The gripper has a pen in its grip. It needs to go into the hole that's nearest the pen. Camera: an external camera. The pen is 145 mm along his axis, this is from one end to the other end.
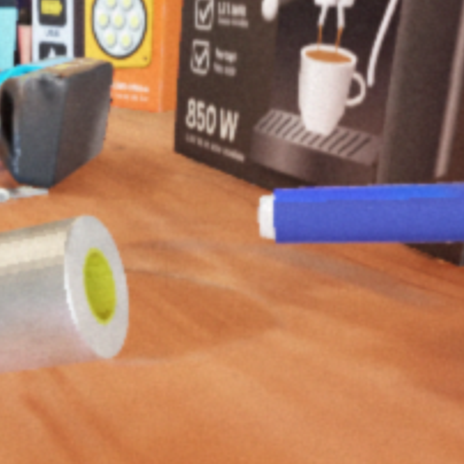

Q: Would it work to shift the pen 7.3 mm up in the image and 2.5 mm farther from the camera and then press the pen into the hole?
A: Not yet. That move goes the wrong way. Swing the pen's tail end 9.6° up in the image and 2.3° closer to the camera, pivoting on its leading end. Shift the pen 7.3 mm down in the image and 2.5 mm farther from the camera. Then push it straight in.
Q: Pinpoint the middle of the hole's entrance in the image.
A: [100, 286]
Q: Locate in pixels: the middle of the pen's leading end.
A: [261, 216]
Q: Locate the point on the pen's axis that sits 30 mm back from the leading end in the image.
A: [448, 213]
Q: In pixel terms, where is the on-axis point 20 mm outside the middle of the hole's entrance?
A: [199, 269]
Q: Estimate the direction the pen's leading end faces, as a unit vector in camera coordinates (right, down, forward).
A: [-0.95, 0.00, 0.31]
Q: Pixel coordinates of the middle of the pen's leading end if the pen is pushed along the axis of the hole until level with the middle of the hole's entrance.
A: [88, 249]
